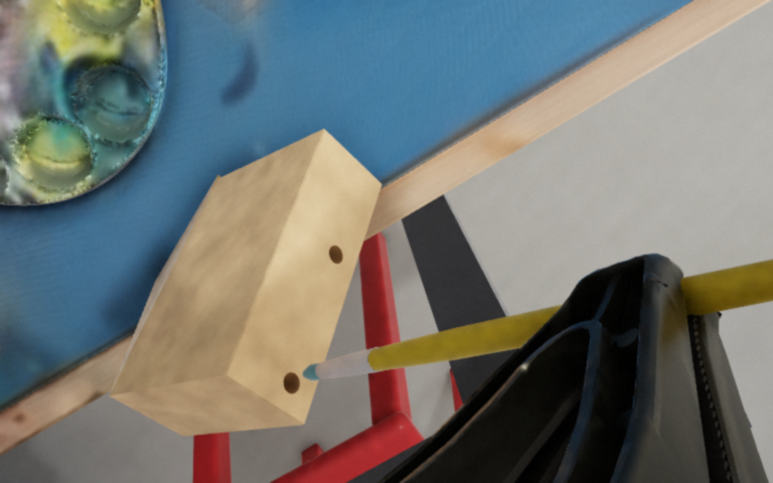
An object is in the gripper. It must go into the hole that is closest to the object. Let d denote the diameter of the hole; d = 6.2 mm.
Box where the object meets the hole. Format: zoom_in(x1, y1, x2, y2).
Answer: zoom_in(260, 230, 460, 430)
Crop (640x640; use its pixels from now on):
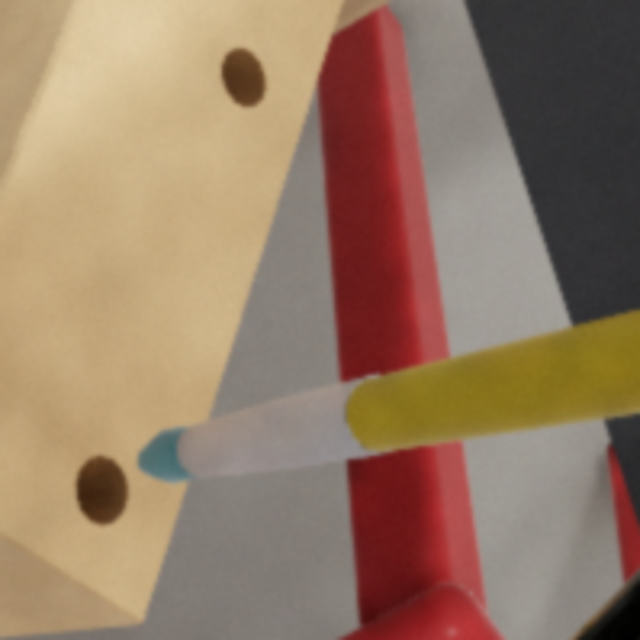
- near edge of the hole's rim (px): (75, 494)
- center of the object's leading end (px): (147, 461)
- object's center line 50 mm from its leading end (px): (420, 405)
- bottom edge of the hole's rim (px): (106, 525)
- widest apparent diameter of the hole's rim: 70 px
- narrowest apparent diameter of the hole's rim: 52 px

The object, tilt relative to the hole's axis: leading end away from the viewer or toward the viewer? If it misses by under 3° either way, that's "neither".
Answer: away

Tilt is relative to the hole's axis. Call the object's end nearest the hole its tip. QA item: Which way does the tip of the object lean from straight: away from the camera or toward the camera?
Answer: The tip leans 20° away from the camera.

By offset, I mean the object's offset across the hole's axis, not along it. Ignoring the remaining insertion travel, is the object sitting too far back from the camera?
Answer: No.

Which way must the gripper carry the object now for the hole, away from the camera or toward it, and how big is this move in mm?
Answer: Away from the camera, 4.4 mm.
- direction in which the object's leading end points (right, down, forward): [-0.46, 0.23, 0.86]
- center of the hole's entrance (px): (102, 490)
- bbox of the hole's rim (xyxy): [75, 455, 128, 525]
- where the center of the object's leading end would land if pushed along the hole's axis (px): (62, 474)
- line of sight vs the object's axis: 22°
